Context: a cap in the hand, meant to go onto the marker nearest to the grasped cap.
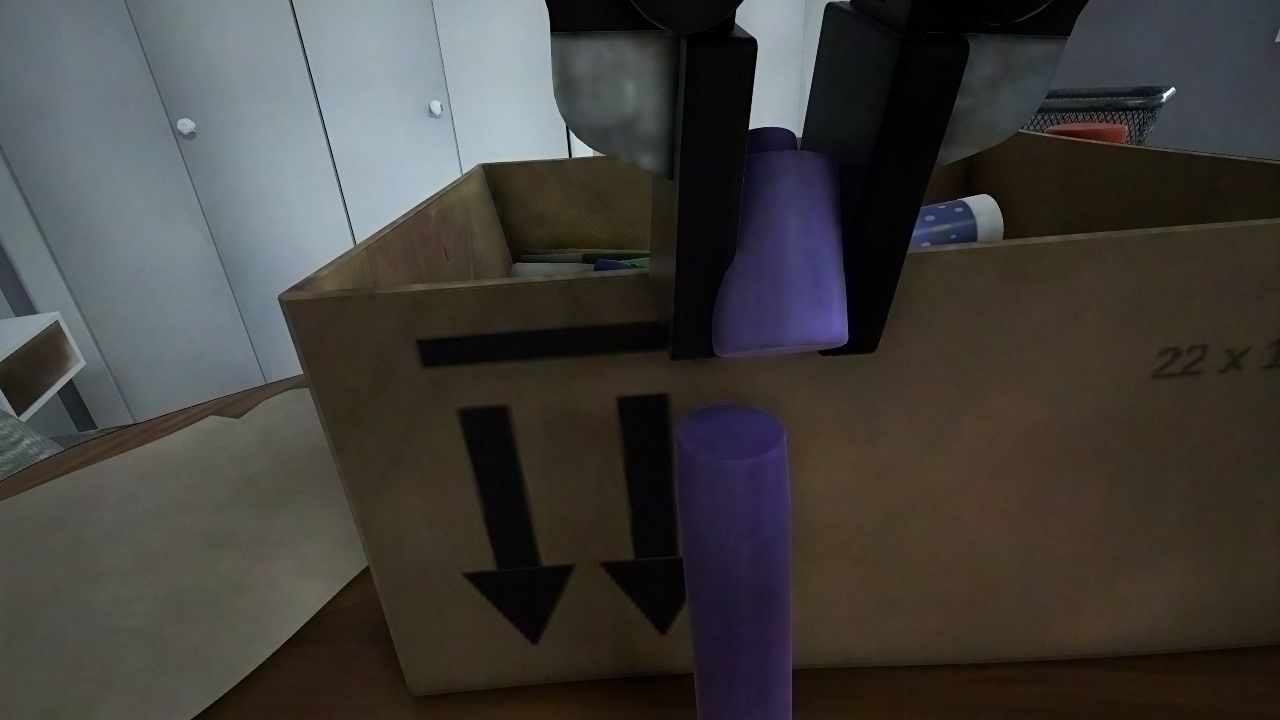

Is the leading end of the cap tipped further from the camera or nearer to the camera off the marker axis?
nearer

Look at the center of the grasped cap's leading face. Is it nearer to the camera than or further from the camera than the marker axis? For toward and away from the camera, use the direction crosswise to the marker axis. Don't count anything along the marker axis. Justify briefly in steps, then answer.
Leading end at (779, 351), marker at (729, 429)
Gap along the axis ≈ 15.3 mm
Pushed straight on, it lands at (778, 458)
Its miss has a component of 27.8 px nearer to the camera
Scale that way ≈ 3.94 px/mm
Offset = 27.8 / 3.94 = 7.1 mm
=> nearer

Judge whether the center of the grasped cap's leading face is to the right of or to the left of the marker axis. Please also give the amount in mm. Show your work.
Leading end at (779, 351), marker at (729, 429)
Gap along the axis ≈ 15.3 mm
Pushed straight on, it lands at (778, 458)
Its miss has a component of 48.7 px to the right
Scale that way ≈ 7.45 px/mm
Offset = 48.7 / 7.45 = 6.5 mm
=> right, 6.5 mm

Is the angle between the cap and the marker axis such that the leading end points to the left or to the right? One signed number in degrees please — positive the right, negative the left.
4
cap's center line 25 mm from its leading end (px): (762, 149)
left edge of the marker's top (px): (674, 428)
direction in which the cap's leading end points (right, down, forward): [0.07, 1.00, -0.07]
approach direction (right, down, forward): [0.08, 0.91, 0.41]
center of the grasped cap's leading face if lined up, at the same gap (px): (727, 329)
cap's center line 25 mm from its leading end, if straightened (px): (782, 131)
